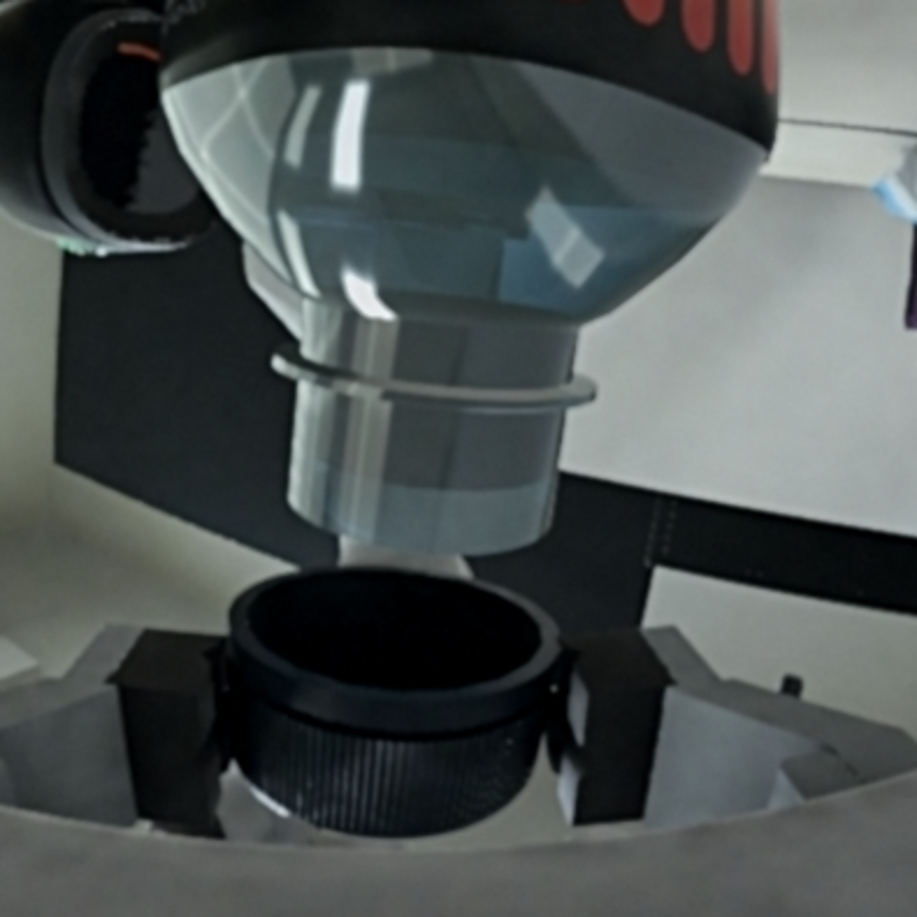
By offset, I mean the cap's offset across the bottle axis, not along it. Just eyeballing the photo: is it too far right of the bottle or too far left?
It's too far left.
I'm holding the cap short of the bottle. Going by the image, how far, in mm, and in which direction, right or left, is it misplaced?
1.4 mm, left
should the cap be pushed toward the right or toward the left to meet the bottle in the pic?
toward the right
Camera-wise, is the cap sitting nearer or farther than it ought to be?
nearer
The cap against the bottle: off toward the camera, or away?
toward the camera
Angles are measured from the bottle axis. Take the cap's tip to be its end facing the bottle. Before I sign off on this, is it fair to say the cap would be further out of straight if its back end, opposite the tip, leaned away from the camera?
No
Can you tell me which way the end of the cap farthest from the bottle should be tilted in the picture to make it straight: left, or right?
Left
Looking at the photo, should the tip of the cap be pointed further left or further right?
It should be pointed further right.
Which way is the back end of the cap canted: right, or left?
It's canted right.
